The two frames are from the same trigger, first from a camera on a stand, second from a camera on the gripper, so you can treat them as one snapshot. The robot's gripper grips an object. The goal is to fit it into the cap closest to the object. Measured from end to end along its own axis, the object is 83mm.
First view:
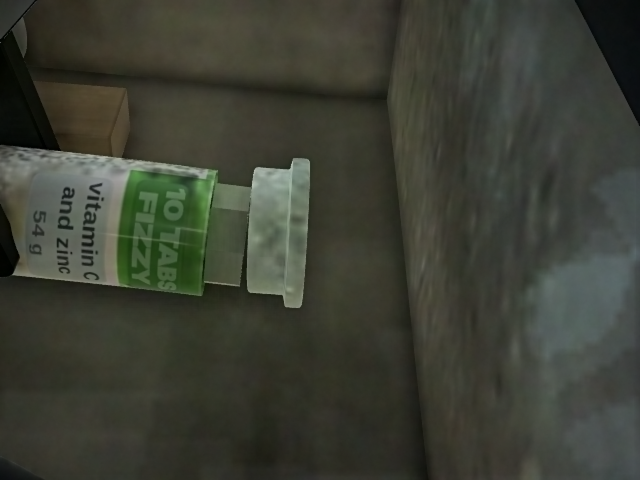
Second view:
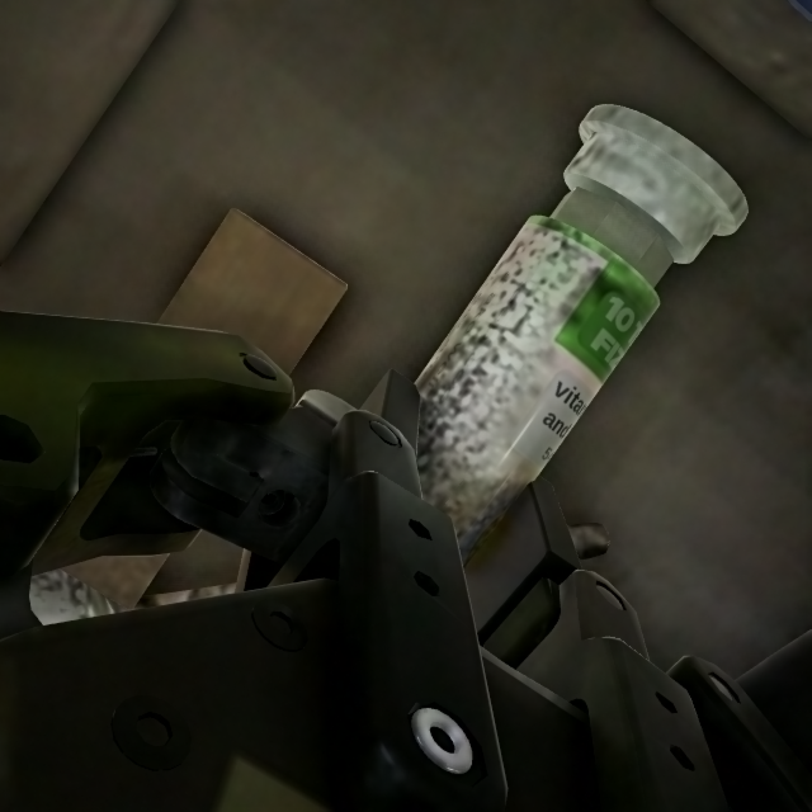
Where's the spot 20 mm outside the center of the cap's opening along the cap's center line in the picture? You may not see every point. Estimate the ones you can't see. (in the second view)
x=559, y=307
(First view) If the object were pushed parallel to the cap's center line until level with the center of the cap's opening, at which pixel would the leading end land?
x=252, y=238
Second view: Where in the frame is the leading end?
x=618, y=226
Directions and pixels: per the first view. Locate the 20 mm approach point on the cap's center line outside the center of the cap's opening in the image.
x=164, y=225
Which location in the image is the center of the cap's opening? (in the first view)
x=252, y=230
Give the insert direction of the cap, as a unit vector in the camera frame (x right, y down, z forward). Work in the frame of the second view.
[0.59, -0.80, -0.12]
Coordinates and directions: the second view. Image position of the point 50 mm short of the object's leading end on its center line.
x=462, y=444
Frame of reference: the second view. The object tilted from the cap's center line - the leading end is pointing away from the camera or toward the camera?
away
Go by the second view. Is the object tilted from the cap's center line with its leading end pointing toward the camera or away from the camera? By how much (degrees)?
away, 5°
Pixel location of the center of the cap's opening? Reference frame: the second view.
x=626, y=218
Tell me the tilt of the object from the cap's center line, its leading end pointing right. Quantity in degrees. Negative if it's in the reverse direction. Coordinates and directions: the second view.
-1
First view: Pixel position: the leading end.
x=245, y=238
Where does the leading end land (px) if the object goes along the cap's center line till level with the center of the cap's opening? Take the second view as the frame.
x=623, y=219
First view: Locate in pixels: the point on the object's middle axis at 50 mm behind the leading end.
x=23, y=211
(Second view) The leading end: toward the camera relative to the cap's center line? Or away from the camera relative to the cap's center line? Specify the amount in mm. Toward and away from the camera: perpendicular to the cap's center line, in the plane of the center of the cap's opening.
away, 2.3 mm
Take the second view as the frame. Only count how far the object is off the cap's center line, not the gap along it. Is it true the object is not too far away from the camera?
No
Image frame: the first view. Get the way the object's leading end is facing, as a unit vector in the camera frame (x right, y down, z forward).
[0.99, 0.12, 0.10]
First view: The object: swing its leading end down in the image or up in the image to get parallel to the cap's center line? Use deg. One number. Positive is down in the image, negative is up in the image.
-4
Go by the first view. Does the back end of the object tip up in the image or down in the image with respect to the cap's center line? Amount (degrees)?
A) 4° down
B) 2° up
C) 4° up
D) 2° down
C
